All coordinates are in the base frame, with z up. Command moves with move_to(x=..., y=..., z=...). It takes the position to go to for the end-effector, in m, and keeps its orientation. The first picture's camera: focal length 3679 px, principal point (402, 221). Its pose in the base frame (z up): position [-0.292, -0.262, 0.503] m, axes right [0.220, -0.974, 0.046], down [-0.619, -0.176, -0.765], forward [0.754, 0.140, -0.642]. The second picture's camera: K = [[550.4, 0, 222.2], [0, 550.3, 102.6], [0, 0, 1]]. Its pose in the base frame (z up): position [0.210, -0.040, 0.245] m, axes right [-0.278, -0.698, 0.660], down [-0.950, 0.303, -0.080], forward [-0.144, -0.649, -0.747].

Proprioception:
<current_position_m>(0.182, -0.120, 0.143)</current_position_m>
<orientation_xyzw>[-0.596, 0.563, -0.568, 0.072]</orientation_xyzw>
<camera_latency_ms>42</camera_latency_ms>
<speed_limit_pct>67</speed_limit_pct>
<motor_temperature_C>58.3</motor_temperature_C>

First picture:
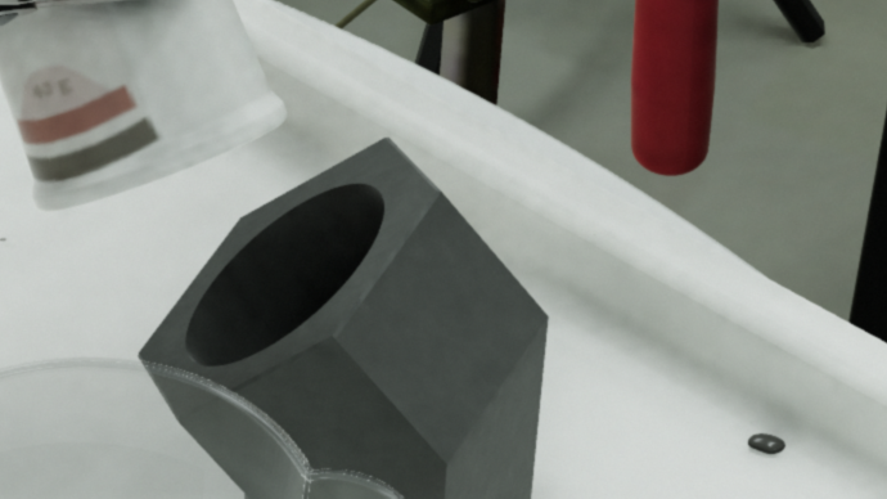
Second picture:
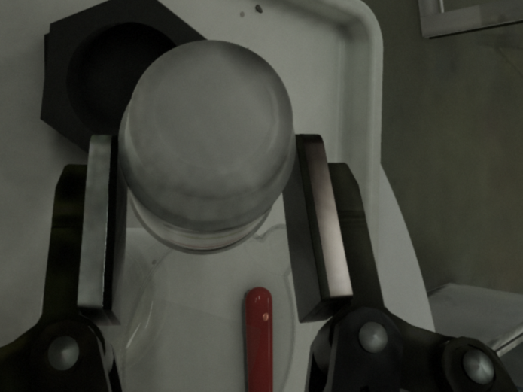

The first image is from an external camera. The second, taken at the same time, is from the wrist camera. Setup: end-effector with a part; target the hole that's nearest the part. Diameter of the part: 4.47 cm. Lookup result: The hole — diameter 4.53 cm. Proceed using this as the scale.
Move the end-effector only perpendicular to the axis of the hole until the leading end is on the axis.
move_to(x=0.213, y=-0.105, z=0.130)
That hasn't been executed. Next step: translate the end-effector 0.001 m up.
move_to(x=0.182, y=-0.120, z=0.144)
